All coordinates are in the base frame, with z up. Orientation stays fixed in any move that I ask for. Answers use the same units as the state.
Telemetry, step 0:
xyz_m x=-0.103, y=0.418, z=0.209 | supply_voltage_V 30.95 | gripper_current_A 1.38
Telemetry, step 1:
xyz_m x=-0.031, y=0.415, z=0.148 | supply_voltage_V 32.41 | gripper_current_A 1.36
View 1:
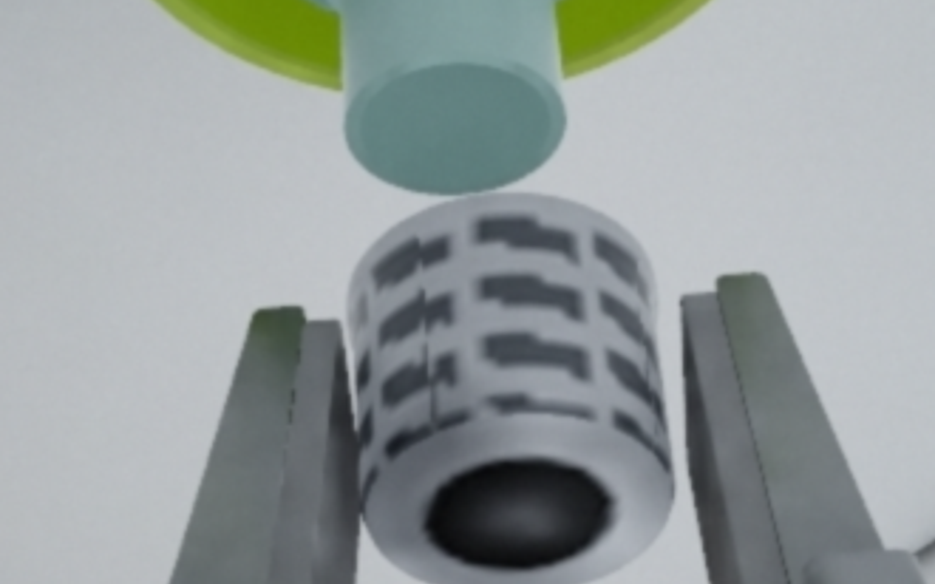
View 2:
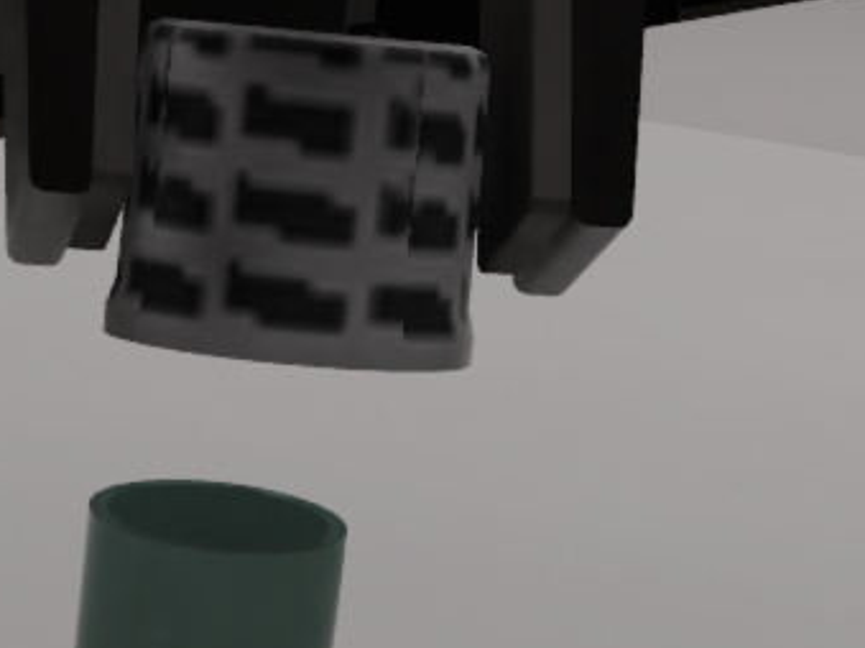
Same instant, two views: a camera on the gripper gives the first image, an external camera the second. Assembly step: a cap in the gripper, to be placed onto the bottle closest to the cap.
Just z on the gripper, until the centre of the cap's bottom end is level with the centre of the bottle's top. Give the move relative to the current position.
x=0.000, y=0.000, z=-0.015

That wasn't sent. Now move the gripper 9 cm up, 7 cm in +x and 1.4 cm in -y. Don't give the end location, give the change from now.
x=0.070, y=-0.014, z=0.090
